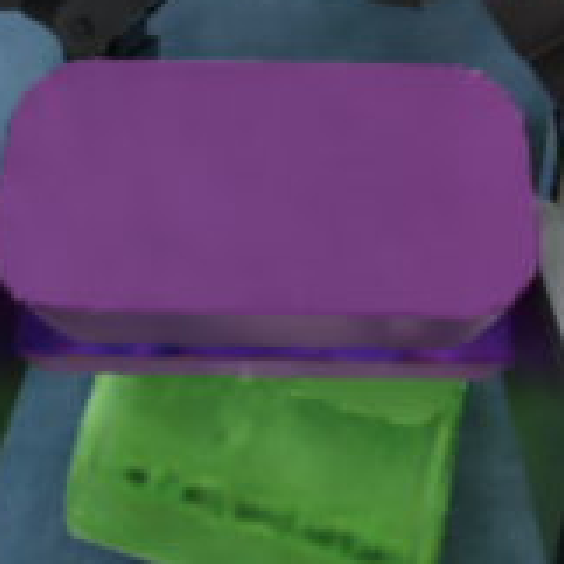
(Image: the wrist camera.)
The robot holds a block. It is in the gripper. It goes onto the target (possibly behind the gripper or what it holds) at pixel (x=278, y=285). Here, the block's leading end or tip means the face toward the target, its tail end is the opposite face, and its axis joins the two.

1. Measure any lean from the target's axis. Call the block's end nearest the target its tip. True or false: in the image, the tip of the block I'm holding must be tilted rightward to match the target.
True
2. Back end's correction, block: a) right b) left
b
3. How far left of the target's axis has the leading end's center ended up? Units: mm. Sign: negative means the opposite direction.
0
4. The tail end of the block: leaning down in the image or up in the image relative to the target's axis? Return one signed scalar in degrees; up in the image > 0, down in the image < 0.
5.3
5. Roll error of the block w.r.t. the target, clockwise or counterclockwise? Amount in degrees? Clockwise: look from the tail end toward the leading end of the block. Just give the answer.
counterclockwise, 13.5°
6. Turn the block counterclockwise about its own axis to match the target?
no
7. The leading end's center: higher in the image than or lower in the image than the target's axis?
higher
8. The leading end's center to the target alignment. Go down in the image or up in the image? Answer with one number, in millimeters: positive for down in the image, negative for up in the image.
3
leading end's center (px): (269, 262)
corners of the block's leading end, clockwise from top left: (76, 158), (469, 165), (489, 382), (44, 373)
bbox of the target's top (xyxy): [94, 170, 477, 423]
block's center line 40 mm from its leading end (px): (262, 182)
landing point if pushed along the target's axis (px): (276, 268)
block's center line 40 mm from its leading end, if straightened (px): (216, 216)
